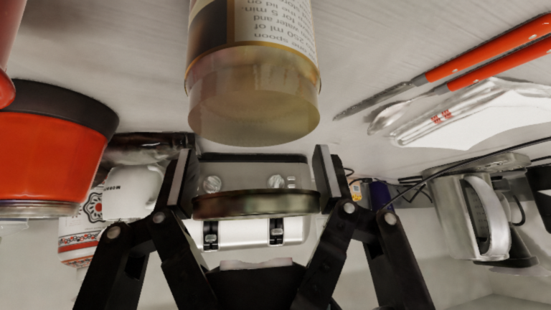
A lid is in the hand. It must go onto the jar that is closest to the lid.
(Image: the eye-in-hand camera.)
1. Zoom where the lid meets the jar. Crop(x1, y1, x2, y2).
crop(110, 30, 360, 280)
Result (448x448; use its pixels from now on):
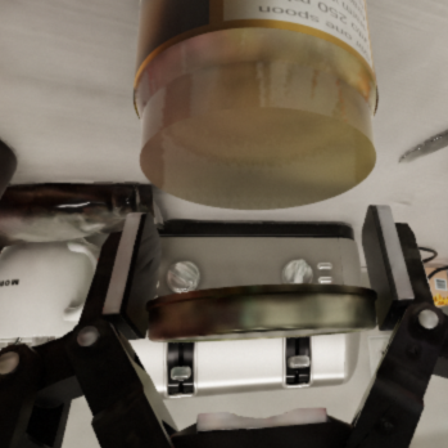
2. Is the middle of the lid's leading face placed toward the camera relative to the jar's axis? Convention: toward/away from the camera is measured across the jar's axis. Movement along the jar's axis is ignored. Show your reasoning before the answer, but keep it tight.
Leading end at (264, 301), jar at (261, 172)
Gap along the axis ≈ 34.0 mm
Pushed straight on, it lands at (261, 205)
Its miss has a component of 33.4 px away from the camera
Scale that way ≈ 1.15 px/mm
Offset = 33.4 / 1.15 = 29.0 mm
=> no
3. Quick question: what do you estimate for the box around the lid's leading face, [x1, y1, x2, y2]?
[146, 283, 376, 312]
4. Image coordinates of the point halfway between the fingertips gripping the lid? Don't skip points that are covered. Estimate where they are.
(262, 205)
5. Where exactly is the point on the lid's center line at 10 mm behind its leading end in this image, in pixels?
(265, 331)
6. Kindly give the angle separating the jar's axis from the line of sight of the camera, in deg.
65 degrees
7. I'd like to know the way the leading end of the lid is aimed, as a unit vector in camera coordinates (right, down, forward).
[-0.06, -0.96, 0.29]
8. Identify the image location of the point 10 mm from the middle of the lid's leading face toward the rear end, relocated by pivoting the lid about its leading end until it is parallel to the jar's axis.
(265, 331)
